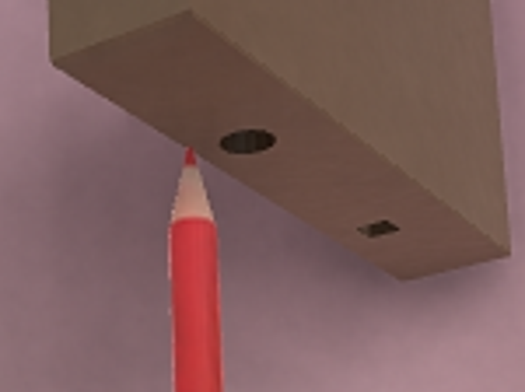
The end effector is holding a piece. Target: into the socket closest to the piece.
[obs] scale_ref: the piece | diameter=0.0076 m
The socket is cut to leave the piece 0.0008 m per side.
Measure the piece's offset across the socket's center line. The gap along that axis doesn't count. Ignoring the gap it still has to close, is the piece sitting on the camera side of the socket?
Yes
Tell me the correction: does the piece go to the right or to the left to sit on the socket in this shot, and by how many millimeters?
To the right, 9.2 millimeters
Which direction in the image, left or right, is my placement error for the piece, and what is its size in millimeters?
Left, 9.2 mm
